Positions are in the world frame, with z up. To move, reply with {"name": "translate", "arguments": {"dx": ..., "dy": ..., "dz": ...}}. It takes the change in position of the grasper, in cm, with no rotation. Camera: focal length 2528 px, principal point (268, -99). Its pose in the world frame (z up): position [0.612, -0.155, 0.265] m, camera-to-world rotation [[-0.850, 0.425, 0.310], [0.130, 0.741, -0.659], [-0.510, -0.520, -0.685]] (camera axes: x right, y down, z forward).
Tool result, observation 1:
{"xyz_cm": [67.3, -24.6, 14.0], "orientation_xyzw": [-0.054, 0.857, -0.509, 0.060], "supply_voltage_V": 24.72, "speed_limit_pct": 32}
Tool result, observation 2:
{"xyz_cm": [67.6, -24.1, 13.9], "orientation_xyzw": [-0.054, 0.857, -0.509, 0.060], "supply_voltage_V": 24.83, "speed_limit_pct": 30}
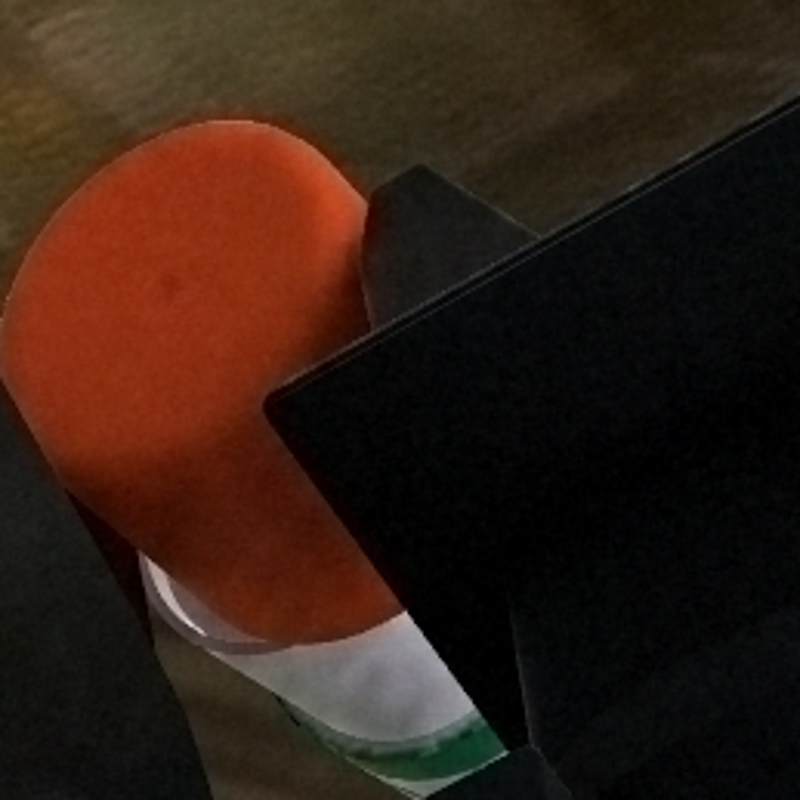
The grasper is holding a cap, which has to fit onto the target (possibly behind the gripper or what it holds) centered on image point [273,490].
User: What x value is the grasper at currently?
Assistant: 67.6
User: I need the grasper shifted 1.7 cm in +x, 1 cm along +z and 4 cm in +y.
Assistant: {"name": "translate", "arguments": {"dx": 1.7, "dy": 4.0, "dz": 1.0}}
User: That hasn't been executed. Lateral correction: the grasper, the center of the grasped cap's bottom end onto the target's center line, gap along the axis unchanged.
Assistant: {"name": "translate", "arguments": {"dx": 0.7, "dy": -0.2, "dz": 0.0}}
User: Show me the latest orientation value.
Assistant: [-0.054, 0.857, -0.509, 0.060]
